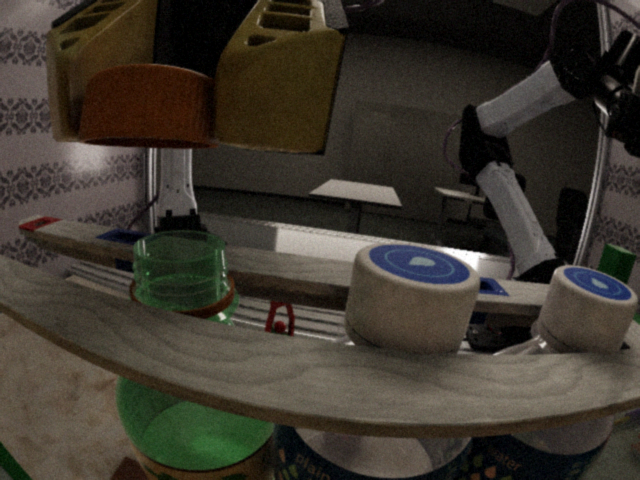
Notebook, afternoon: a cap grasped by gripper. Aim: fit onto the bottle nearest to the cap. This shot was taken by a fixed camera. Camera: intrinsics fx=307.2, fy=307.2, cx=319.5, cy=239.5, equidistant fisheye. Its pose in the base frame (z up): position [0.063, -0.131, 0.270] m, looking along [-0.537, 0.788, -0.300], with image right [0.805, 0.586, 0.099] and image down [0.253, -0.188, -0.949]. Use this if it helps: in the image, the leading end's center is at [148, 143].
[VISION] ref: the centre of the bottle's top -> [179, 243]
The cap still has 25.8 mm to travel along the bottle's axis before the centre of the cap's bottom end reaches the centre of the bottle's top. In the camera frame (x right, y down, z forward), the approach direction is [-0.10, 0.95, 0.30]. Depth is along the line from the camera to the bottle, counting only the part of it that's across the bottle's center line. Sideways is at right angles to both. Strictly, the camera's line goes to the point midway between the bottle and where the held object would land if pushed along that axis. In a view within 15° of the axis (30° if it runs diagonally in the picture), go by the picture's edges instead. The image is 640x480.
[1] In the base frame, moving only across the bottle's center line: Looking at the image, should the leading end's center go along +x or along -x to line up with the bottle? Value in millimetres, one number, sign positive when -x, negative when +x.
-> +7.1

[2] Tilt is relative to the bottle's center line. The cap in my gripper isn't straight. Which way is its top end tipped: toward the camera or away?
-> Away from the camera.

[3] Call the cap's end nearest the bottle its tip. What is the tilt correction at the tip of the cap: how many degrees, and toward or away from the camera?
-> 5° away from the camera

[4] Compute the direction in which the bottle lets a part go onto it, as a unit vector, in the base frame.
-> [0.00, 0.00, -1.00]

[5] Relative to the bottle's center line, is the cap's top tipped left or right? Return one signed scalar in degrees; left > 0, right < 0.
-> -3

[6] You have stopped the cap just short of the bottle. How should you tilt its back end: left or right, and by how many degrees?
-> Left, 3°

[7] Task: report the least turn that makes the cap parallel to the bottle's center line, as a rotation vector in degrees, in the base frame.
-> [5, 3, 0]

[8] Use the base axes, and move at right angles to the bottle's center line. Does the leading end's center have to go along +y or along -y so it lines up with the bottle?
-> +y

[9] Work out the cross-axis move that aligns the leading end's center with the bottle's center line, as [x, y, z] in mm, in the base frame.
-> [-7.1, 11.3, 0.0]

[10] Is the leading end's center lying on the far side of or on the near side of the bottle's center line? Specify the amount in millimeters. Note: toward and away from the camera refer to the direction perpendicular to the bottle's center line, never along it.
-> Near side, 11.3 mm

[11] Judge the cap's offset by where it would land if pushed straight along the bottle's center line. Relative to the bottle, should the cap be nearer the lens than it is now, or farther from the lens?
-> Farther
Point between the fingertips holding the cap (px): [131, 110]
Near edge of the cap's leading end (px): [144, 137]
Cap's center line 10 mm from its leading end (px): [153, 96]
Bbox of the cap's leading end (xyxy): [77, 136, 218, 148]
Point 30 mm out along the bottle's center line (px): [180, 125]
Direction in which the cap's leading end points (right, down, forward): [-0.10, 0.97, 0.20]
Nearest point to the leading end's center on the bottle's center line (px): [179, 142]
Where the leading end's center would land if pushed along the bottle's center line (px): [152, 262]
